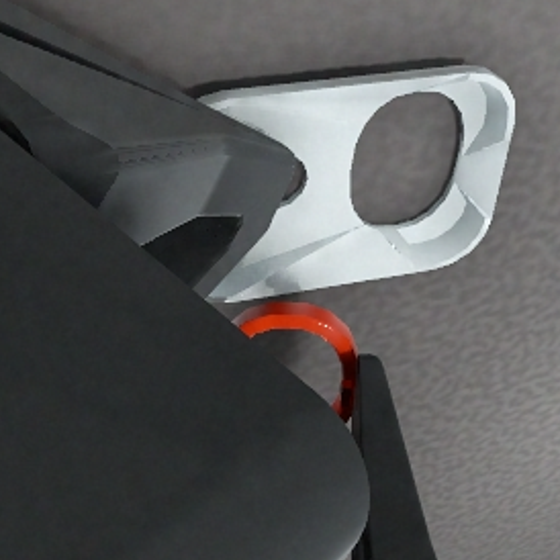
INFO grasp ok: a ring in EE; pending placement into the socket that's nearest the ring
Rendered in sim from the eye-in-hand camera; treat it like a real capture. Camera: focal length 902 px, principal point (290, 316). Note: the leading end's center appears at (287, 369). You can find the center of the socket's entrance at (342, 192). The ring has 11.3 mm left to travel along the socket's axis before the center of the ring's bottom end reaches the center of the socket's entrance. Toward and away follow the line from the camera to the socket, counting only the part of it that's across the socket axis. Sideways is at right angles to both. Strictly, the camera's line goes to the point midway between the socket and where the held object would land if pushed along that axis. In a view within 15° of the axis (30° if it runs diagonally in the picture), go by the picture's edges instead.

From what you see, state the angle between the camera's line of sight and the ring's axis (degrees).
44°

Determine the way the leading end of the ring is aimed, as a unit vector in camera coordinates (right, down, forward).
[0.03, -0.64, 0.76]

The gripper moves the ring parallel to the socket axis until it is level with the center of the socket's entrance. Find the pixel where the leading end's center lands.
(268, 321)

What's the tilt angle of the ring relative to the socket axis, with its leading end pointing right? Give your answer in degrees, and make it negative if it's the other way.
16

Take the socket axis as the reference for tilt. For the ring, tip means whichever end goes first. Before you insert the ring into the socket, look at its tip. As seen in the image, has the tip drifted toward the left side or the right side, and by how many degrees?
The right side, 16 degrees

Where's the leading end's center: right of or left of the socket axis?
Left

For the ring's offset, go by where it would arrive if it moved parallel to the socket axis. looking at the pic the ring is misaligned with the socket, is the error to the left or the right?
to the left

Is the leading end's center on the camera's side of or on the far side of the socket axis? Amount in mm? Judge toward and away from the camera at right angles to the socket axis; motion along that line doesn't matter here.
Far side, 18 mm

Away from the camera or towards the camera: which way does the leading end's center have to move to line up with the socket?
Towards

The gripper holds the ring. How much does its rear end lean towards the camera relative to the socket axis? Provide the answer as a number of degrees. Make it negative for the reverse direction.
10

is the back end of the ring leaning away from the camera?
no
